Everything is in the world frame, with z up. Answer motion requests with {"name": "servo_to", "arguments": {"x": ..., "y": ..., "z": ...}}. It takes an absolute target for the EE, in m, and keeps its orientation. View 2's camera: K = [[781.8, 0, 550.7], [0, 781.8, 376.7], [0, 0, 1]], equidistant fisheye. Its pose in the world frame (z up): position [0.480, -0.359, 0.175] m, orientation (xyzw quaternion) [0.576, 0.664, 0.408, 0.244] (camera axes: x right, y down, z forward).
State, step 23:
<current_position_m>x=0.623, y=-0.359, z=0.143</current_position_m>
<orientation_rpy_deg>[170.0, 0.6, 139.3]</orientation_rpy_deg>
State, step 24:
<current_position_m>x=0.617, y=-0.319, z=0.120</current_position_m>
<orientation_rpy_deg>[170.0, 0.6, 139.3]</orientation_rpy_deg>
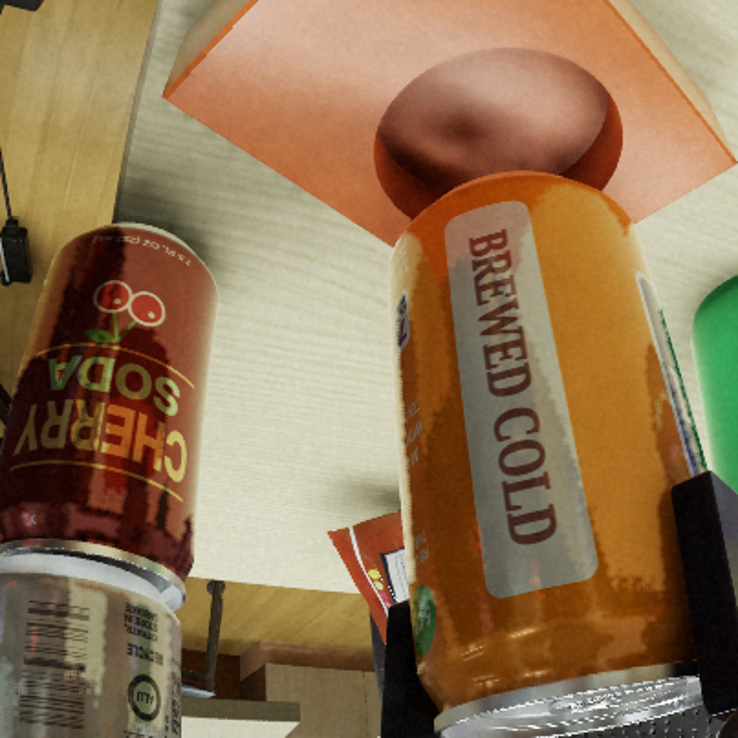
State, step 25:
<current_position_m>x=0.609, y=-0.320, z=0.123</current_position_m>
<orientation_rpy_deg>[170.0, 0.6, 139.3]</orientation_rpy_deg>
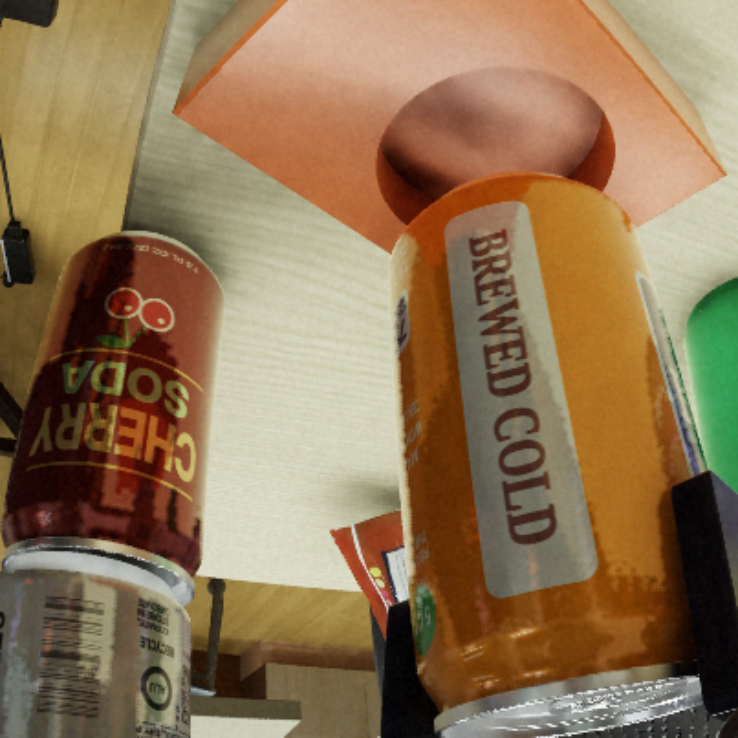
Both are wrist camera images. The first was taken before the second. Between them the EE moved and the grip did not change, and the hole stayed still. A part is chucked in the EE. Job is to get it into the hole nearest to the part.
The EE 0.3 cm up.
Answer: {"name": "servo_to", "arguments": {"x": 0.609, "y": -0.320, "z": 0.126}}
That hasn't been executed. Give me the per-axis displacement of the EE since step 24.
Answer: x=-0.008, y=-0.001, z=0.003
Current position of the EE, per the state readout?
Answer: x=0.609, y=-0.320, z=0.123
